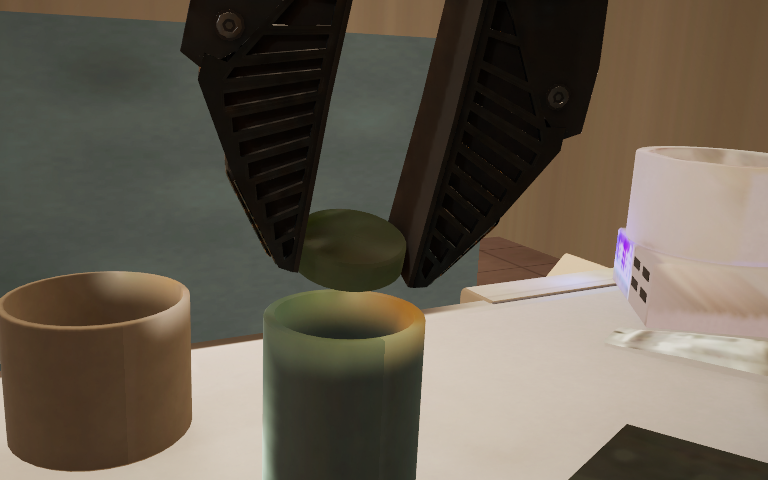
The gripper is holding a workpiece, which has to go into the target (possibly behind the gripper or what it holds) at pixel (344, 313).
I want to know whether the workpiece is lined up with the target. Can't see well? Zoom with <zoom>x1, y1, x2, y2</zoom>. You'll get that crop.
<zoom>200, 150, 440, 390</zoom>
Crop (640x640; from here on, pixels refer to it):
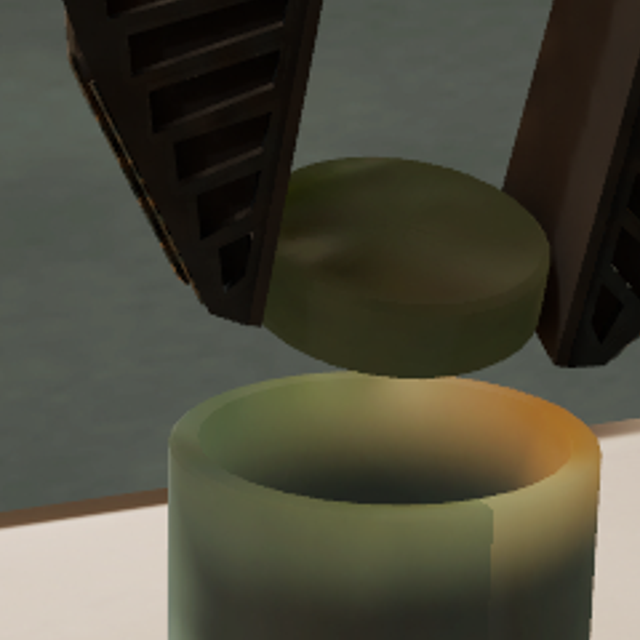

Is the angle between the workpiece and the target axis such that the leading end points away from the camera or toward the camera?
Away
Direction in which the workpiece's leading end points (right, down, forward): [-0.15, 0.86, 0.49]
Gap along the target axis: 13 mm
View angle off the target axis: 70.4 deg
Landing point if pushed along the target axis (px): (386, 435)
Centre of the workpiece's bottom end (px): (391, 295)
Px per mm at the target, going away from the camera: 3.8
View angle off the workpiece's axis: 58.3 deg
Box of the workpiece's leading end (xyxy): [240, 220, 538, 381]
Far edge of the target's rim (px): (388, 377)

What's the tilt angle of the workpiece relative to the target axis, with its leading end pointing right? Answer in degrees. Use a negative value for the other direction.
-5.4

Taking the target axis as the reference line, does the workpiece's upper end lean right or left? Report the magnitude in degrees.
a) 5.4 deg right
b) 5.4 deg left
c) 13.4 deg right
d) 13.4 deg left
a
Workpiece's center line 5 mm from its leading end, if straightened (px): (393, 239)
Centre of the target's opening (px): (386, 435)
